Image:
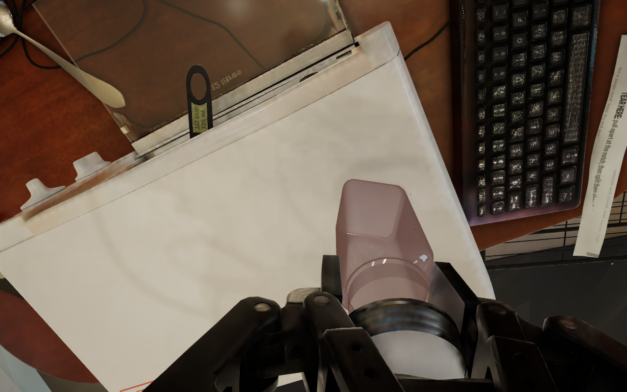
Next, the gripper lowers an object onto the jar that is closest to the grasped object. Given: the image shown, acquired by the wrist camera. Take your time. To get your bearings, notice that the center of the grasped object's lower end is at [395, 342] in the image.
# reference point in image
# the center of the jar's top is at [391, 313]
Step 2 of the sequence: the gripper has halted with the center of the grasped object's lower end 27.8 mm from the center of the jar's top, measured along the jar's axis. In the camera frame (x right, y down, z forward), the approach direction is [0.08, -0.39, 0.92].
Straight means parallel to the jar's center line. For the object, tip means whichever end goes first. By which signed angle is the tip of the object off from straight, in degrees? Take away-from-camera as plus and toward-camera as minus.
-8°
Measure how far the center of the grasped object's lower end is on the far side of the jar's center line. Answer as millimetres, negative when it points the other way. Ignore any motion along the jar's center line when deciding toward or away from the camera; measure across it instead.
-10
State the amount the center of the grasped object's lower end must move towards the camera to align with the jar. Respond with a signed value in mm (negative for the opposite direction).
-10
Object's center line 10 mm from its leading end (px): [399, 367]
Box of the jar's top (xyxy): [349, 277, 435, 346]
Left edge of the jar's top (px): [348, 318]
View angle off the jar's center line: 40°
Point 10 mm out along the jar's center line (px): [394, 329]
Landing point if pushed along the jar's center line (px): [388, 294]
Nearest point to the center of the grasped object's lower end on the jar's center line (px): [399, 364]
